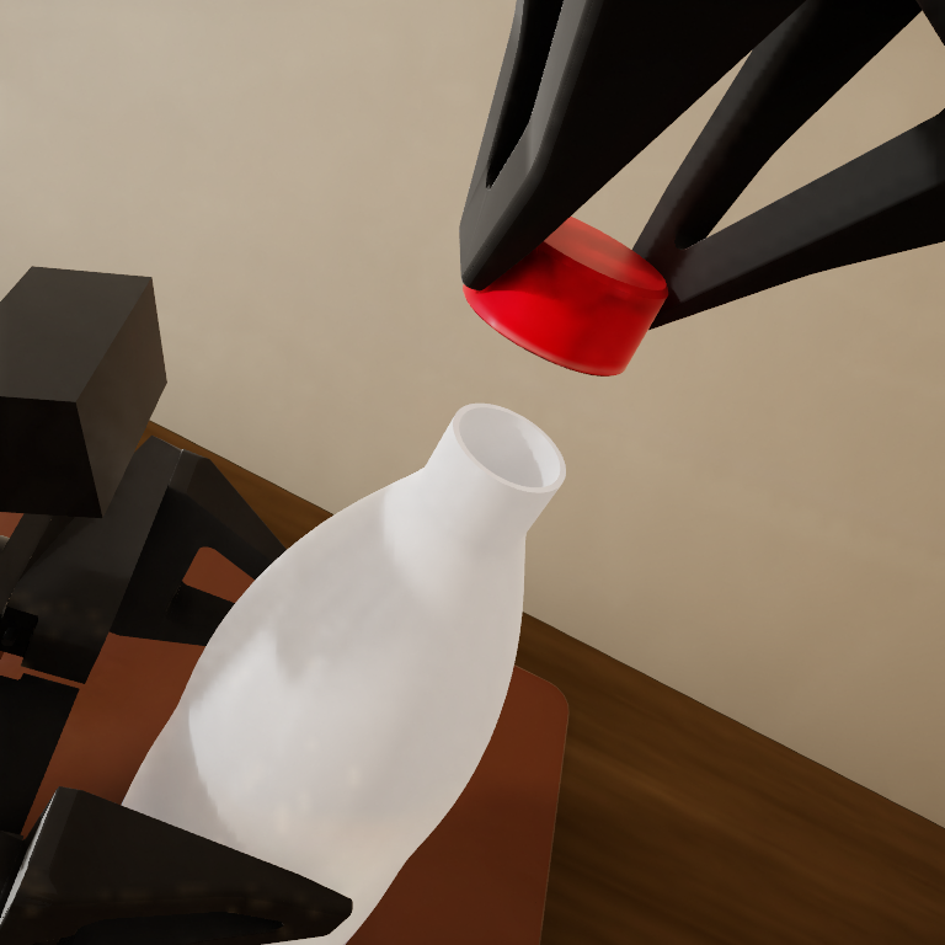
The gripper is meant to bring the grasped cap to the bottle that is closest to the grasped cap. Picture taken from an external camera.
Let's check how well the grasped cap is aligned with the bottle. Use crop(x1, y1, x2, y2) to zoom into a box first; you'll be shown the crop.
crop(330, 190, 680, 540)
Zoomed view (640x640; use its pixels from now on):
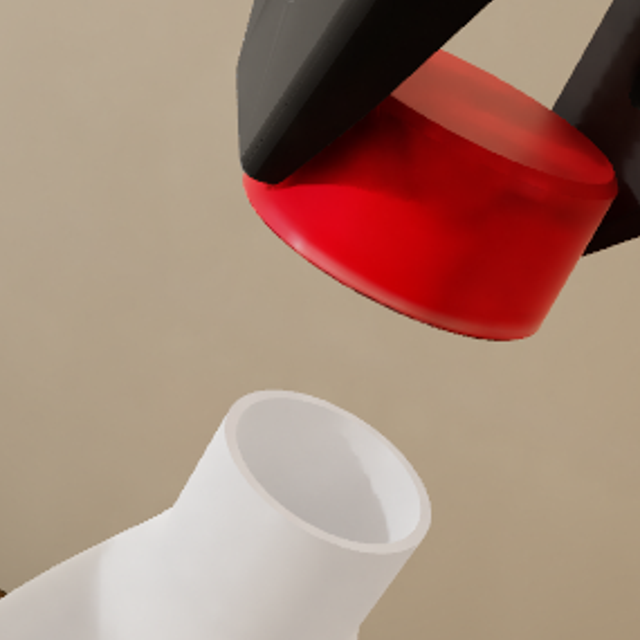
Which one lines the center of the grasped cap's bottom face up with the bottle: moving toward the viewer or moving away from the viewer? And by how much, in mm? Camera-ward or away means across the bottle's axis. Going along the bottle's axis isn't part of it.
4.1 mm away
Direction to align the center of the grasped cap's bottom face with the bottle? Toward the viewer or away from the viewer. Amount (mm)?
4.1 mm away
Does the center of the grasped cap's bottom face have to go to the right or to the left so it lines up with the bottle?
Right
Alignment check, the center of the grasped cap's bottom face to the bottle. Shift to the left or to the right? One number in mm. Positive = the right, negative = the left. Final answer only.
6.2
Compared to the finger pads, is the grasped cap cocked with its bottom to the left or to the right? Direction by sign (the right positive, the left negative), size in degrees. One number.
0
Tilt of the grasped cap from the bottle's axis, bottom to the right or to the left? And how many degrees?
3° right
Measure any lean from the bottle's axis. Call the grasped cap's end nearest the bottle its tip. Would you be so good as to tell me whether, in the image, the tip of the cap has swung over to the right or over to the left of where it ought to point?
It has swung 3° over to the right.
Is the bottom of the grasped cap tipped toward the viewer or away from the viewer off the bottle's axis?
Toward
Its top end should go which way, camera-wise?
Toward the camera.
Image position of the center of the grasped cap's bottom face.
[392, 248]
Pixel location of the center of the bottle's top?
[330, 467]
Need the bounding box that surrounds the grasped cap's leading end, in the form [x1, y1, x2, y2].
[240, 162, 539, 343]
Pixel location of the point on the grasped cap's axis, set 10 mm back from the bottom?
[443, 153]
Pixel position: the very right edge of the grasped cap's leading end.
[539, 328]
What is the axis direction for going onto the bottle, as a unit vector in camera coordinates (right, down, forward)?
[-0.43, 0.70, 0.57]
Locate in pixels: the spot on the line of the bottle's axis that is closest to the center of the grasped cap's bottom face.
[457, 268]
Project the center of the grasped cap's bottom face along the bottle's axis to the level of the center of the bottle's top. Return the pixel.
[269, 453]
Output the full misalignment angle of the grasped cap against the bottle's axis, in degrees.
6
